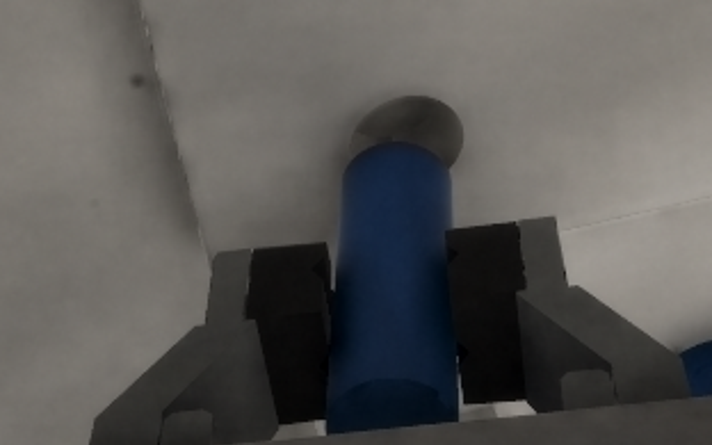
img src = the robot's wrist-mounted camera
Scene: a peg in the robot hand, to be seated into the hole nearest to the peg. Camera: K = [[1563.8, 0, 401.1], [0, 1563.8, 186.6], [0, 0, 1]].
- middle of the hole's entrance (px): x=407, y=144
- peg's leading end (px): x=396, y=185
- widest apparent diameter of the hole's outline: 116 px
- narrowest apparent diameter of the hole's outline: 90 px
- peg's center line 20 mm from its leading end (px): x=395, y=271
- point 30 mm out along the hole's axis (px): x=455, y=278
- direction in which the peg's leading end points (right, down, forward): [0.01, -0.58, 0.82]
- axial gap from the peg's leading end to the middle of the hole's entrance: 3.5 mm

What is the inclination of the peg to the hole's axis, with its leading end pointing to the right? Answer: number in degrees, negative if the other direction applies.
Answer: 11.2

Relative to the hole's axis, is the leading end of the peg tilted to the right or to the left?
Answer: right

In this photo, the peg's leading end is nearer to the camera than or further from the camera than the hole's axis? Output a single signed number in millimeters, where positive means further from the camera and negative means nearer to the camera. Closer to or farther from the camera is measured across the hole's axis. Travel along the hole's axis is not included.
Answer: 3.7

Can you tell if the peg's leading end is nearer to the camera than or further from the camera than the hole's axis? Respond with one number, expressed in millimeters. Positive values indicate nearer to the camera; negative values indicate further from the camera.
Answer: -3.7

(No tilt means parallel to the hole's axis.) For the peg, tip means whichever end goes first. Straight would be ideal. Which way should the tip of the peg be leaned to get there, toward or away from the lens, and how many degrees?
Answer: Toward the lens, 5.9°

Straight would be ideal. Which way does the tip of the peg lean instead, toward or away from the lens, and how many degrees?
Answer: Away from the lens, 5.9°

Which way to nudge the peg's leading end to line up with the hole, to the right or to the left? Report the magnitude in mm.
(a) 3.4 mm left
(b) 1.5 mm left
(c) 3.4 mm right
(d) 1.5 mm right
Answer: c

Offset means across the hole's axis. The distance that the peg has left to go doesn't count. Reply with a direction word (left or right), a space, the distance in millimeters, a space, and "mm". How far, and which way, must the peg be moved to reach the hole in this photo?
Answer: right 3.4 mm
